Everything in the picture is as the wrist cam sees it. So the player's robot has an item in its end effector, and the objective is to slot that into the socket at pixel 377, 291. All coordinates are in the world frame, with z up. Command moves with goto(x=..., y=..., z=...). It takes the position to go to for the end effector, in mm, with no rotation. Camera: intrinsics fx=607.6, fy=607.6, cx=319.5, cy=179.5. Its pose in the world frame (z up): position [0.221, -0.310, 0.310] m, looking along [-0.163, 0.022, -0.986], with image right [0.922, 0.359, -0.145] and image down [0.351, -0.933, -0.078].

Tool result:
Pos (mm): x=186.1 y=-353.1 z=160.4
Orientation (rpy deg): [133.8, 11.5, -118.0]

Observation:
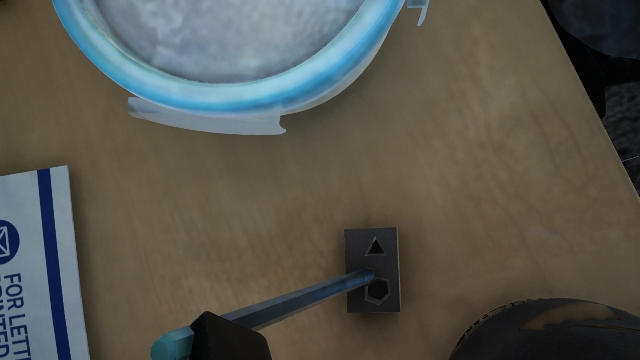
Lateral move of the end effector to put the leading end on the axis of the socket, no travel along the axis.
goto(x=192.5, y=-358.4, z=160.4)
